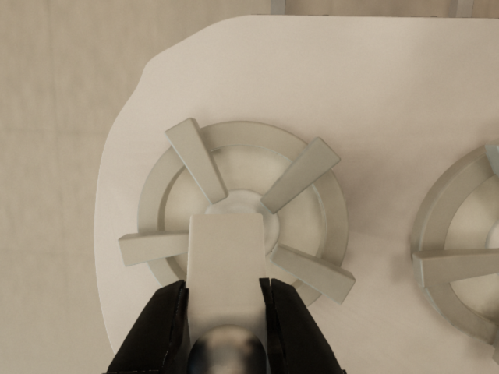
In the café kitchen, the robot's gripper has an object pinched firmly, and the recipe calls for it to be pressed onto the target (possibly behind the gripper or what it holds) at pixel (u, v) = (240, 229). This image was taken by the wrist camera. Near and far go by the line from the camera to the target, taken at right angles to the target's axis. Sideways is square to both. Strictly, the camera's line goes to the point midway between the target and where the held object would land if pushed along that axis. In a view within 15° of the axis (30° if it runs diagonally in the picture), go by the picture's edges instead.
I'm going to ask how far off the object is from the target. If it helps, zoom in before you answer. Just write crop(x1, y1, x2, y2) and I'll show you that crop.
crop(80, 74, 380, 374)
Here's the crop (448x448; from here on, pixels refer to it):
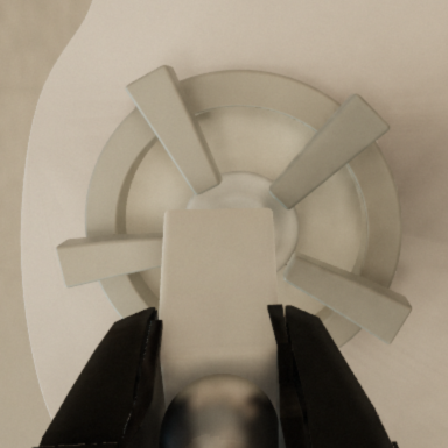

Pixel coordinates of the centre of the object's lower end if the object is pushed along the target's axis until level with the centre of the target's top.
[229, 230]

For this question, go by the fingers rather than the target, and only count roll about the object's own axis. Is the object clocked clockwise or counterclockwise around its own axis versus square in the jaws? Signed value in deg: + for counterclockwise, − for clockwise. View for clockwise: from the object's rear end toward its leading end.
-1

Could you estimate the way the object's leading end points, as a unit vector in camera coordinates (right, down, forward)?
[-0.07, -0.39, 0.92]

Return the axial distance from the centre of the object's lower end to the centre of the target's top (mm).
26.3

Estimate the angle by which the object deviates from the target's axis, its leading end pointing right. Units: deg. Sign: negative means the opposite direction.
-13

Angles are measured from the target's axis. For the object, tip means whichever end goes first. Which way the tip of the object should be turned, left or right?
It should be turned to the right.

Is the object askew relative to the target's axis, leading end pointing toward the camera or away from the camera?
toward

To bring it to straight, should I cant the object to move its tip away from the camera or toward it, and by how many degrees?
Tip away from the camera, 10°

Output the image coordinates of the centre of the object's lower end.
[219, 253]

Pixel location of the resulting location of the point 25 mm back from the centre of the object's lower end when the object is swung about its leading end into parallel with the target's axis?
[207, 283]

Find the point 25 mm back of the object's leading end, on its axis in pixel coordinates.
[219, 301]

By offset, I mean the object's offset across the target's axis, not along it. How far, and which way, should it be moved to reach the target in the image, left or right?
4.1 mm right

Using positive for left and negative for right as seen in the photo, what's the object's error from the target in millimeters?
+4.1 mm

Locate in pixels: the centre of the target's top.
[239, 232]

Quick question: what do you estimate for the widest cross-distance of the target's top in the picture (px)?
85

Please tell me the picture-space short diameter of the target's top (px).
81
